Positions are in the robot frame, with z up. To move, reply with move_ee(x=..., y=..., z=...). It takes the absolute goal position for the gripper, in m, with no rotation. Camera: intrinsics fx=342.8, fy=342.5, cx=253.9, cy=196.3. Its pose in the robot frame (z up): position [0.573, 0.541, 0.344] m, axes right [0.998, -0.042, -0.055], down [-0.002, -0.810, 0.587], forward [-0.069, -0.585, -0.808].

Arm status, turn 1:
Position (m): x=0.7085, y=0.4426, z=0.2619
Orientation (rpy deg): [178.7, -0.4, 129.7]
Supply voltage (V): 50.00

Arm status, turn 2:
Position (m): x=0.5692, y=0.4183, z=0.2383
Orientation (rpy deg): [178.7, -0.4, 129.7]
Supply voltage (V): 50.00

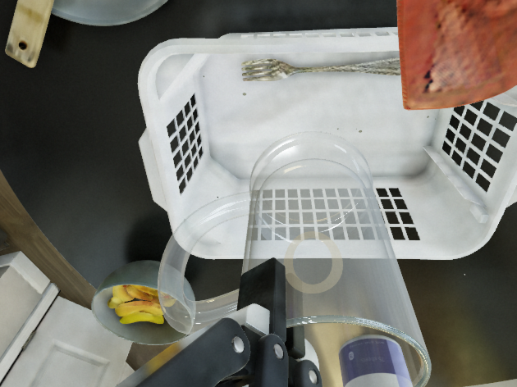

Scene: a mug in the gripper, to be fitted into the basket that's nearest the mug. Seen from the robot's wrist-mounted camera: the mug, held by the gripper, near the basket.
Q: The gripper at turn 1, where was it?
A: x=0.7085, y=0.4426, z=0.2619

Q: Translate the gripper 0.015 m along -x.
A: move_ee(x=0.5542, y=0.4183, z=0.2383)

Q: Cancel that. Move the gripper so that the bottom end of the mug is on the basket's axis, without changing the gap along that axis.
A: move_ee(x=0.5893, y=0.4279, z=0.2383)
